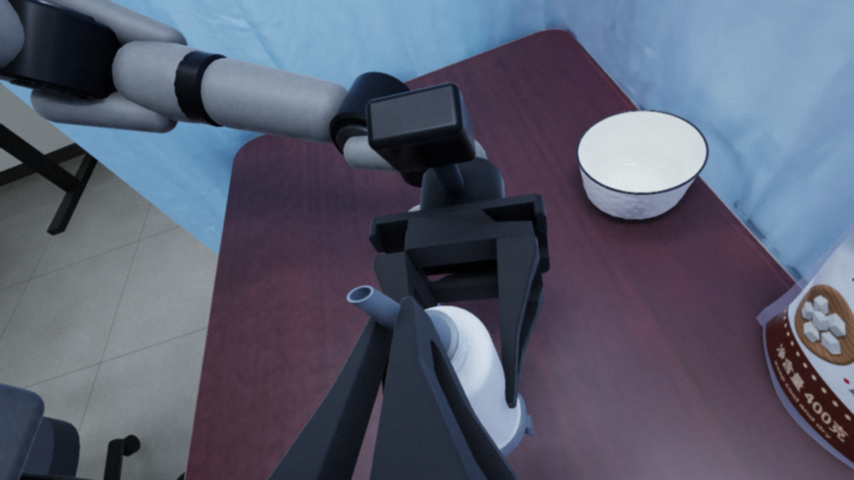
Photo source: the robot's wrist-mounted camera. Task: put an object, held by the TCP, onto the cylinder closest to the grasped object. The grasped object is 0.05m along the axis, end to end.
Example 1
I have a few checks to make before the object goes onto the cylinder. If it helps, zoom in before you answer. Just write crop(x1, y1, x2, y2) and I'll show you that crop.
crop(310, 210, 550, 450)
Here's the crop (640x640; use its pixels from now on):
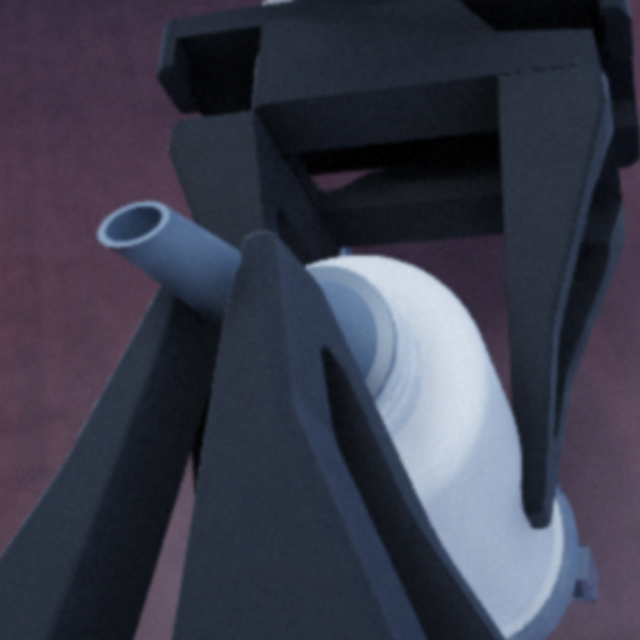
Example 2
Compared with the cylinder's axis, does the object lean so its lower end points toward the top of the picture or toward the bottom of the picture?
Up
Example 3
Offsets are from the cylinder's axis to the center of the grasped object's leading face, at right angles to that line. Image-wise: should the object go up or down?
Up
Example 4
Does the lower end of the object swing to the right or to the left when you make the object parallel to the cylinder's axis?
Left
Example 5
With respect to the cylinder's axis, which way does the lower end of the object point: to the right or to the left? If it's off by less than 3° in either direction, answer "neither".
Right
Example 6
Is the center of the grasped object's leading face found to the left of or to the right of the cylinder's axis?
Right
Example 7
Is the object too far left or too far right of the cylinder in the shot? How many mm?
Right, 1.8 mm
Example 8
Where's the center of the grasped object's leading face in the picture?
[317, 347]
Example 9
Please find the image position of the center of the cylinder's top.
[318, 344]
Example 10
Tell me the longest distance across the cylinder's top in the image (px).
178 px
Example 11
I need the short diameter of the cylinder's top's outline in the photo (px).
159 px
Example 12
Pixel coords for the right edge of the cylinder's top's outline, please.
[404, 335]
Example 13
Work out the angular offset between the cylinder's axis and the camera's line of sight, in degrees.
26°
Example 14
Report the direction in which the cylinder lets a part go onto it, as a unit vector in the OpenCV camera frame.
[0.27, 0.56, 0.78]
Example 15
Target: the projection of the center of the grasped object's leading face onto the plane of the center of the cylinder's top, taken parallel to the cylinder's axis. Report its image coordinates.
[330, 365]
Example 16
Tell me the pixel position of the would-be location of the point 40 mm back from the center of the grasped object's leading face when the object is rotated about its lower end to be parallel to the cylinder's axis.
[219, 210]
